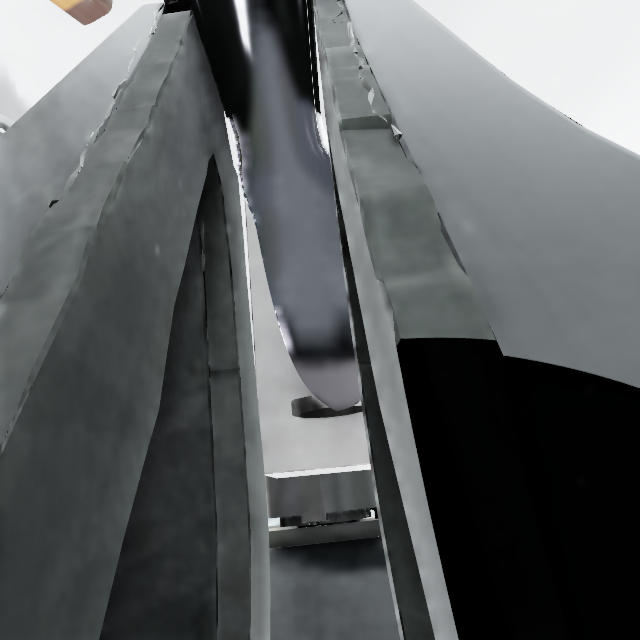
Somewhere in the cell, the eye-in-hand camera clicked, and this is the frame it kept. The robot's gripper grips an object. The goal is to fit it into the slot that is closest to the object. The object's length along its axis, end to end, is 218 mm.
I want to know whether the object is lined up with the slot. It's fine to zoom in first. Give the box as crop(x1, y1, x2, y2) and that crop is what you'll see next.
crop(270, 300, 450, 480)
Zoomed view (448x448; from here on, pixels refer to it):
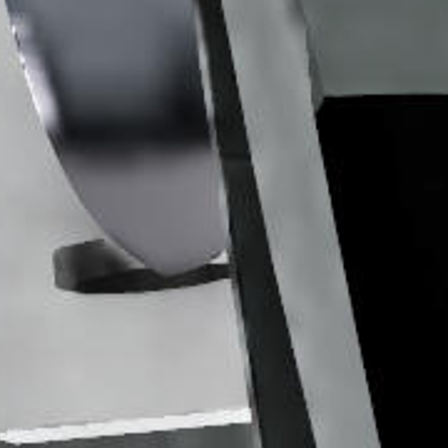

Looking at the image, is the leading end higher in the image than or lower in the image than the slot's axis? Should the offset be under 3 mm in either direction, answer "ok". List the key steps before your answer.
Leading end at (177, 271), slot at (153, 260)
Gap along the axis ≈ 0.2 mm
Pushed straight in, it lands at (177, 271)
Its miss has a component of 11.1 px down in the image
Scale that way ≈ 9.44 px/mm
Offset = 11.1 / 9.44 = 1.2 mm
Final answer: ok

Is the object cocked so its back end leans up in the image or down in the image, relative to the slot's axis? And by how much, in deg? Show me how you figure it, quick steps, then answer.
Leading end at (177, 271)
50 mm back along its center line: (151, 98)
If it were straight, that would be at (160, 183)
The difference has a component of 85.4 px up in the image
At about 12.81 px/mm, that's 85.4 / 12.81 = 6.7 mm
Its back end leans asin(6.7 / 50) = 8° that way, so its leading end points down in the image
Final answer: up, 8°

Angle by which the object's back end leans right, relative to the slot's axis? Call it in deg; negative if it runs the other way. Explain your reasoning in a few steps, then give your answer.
Leading end at (177, 271)
50 mm back along its center line: (151, 98)
If it were straight, that would be at (160, 183)
The difference has a component of 8.0 px left
At about 13.08 px/mm, that's 8.0 / 13.08 = 0.6 mm
Its back end leans asin(0.6 / 50) = 1° that way, so its leading end points right
Final answer: -1
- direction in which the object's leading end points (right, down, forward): [0.07, 0.39, 0.92]
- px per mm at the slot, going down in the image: 9.4
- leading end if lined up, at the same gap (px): (153, 260)
